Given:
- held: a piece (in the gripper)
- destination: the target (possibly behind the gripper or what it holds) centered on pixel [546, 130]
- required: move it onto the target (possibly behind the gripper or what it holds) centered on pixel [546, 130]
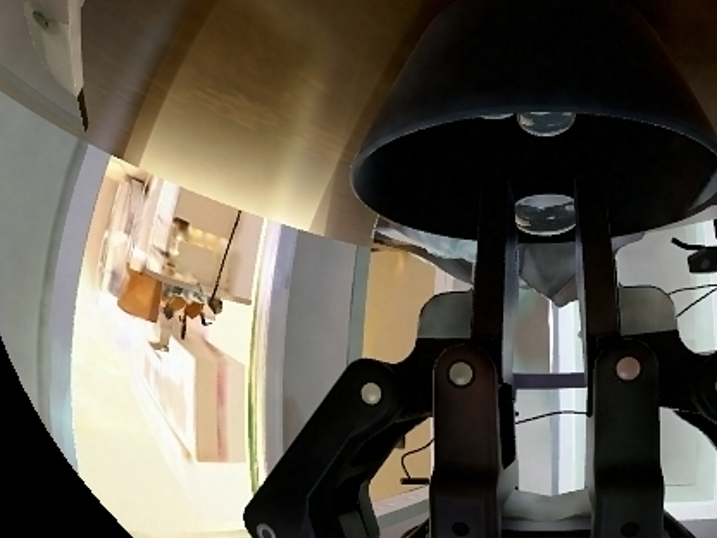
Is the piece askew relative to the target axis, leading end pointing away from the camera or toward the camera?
Toward
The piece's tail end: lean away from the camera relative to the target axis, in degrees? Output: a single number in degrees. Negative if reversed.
3.5
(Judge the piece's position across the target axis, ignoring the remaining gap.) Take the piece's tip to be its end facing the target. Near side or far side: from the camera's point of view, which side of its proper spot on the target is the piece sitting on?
Near side
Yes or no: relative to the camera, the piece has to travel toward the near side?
No
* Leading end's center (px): (545, 201)
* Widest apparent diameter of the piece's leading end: 66 px
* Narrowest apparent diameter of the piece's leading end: 17 px
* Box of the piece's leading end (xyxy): [512, 192, 578, 209]
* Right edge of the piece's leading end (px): (578, 199)
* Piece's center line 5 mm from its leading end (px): (546, 219)
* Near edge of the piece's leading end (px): (545, 192)
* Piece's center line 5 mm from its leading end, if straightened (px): (546, 219)
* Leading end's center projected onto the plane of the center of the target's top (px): (543, 117)
